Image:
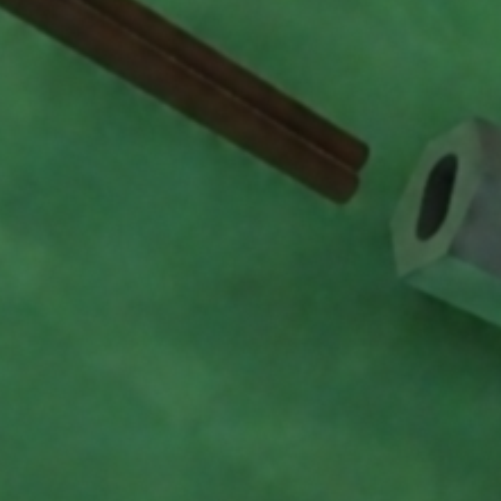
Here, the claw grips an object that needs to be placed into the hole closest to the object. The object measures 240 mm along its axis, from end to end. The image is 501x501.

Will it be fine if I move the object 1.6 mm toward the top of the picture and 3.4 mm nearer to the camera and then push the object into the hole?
No. Swing the object's tail end 6 degrees toward the bottom of the picture and 3 degrees nearer to the camera, pivoting on its leading end. Then make that move, and slide it straight in.
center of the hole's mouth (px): (436, 197)
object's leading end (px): (356, 176)
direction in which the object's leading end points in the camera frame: [0.80, 0.47, 0.37]
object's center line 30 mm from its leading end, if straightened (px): (110, 63)
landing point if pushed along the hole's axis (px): (418, 205)
